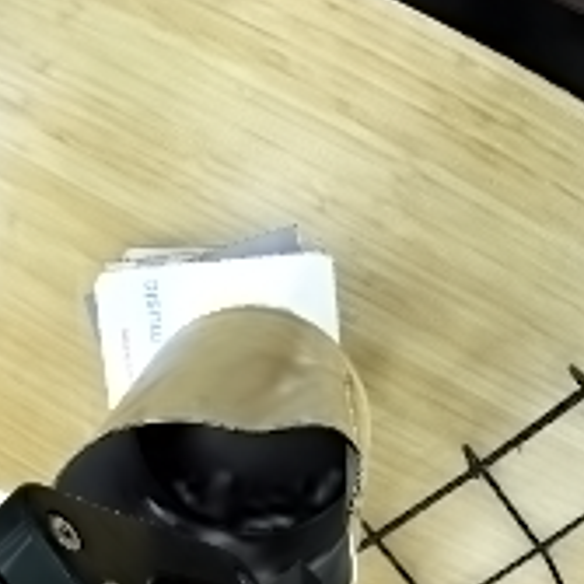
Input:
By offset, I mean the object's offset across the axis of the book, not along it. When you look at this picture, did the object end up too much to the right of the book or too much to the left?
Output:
right
